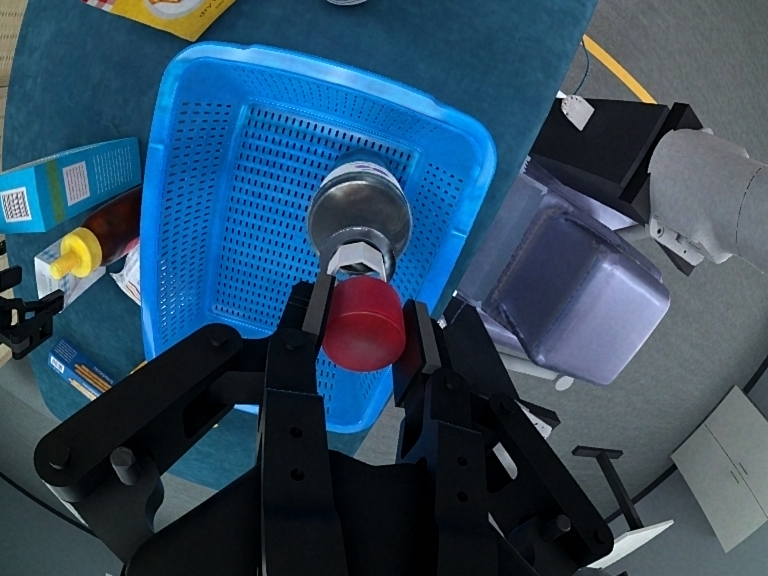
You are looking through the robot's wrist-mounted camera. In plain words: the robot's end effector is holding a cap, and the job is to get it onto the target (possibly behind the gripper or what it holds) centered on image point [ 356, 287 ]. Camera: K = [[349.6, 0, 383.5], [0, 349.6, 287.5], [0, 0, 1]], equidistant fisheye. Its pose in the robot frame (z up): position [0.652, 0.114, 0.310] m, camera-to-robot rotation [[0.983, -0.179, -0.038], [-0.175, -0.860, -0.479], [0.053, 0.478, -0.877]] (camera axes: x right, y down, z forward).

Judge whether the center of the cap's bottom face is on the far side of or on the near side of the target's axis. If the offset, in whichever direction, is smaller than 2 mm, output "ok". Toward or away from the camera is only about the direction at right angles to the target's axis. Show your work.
Leading end at x=363, y=308, target at x=356, y=287
Gap along the axis ≈ 3.5 mm
Pushed straight on, it lands at x=363, y=304
Its miss has a component of 16.9 px to the far side
Scale that way ≈ 2.23 px/mm
Offset = 16.9 / 2.23 = 7.6 mm
=> far side

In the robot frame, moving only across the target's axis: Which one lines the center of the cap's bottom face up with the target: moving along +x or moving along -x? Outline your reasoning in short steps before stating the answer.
Move right ≈ -2.8 mm, along [0.98, -0.22, 0.00]
Move to the far side ≈ -7.6 mm, along [-0.22, -0.98, 0.00]
x: -2.8 × 0.98 + -7.6 × -0.22 = -1.1 mm
=> -x

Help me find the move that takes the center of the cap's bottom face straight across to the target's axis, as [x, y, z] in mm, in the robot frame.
[-1.1, 8.0, 0.0]

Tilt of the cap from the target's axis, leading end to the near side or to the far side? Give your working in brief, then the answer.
Leading end at x=363, y=308
20 mm back along its center line: x=362, y=343
If it were straight, that would be at x=363, y=339
The difference has a component of 3.4 px to the far side
At about 2.33 px/mm, that's 3.4 / 2.33 = 1.5 mm
Its tail end leans asin(1.5 / 20) = 4° that way, so its leading end points to the near side
=> near side

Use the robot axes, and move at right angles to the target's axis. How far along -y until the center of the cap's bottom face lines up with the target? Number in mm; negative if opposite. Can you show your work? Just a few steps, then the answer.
Move right ≈ -2.8 mm, along [0.98, -0.22, 0.00]
Move to the far side ≈ -7.6 mm, along [-0.22, -0.98, 0.00]
y: -2.8 × -0.22 + -7.6 × -0.98 = 8.1 mm
=> -8.1

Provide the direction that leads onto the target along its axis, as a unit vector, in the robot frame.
[0.00, 0.00, -1.00]

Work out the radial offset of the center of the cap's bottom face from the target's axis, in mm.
8.1
